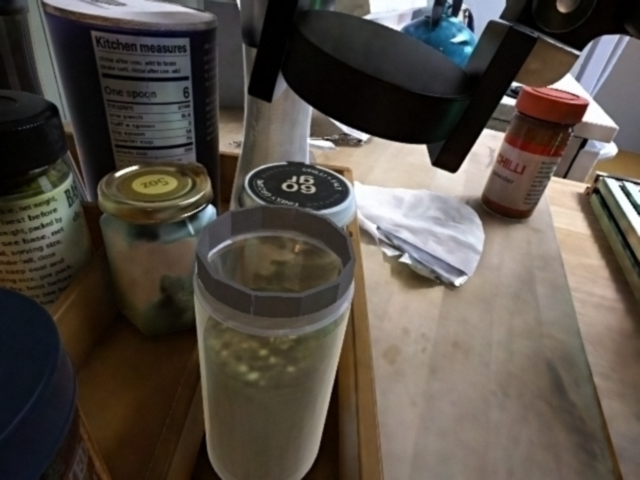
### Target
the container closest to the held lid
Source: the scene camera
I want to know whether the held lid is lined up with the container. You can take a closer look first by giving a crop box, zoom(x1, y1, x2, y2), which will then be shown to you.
zoom(210, 0, 600, 390)
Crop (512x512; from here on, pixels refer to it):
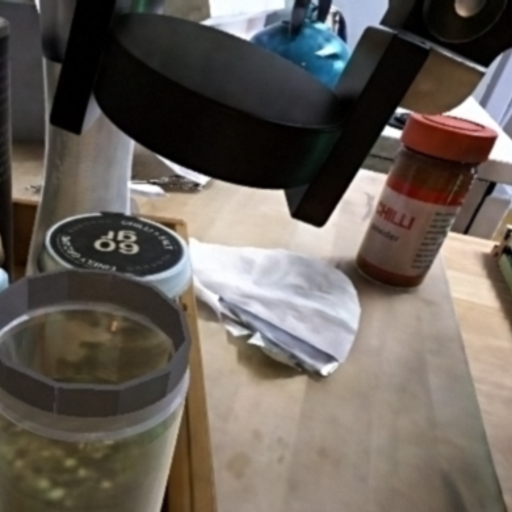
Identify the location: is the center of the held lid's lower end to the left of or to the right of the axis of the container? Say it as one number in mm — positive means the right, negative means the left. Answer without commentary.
19.3
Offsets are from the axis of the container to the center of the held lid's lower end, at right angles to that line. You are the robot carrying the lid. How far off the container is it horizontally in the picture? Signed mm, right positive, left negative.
+19.3 mm
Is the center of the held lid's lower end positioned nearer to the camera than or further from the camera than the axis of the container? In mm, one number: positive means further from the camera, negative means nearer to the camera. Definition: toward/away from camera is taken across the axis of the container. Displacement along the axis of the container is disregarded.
24.5
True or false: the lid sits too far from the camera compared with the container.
True
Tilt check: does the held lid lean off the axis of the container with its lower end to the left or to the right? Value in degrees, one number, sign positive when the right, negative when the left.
-10
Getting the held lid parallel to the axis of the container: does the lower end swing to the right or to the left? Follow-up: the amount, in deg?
10° right
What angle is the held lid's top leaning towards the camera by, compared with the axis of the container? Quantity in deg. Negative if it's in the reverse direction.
8
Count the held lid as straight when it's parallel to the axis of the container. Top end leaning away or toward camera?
toward
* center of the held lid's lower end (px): [208, 123]
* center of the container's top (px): [90, 319]
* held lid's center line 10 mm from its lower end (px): [227, 76]
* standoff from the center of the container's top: 37.8 mm
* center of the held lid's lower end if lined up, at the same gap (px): [104, 142]
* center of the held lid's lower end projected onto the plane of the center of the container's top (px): [179, 275]
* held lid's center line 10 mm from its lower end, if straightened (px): [218, 72]
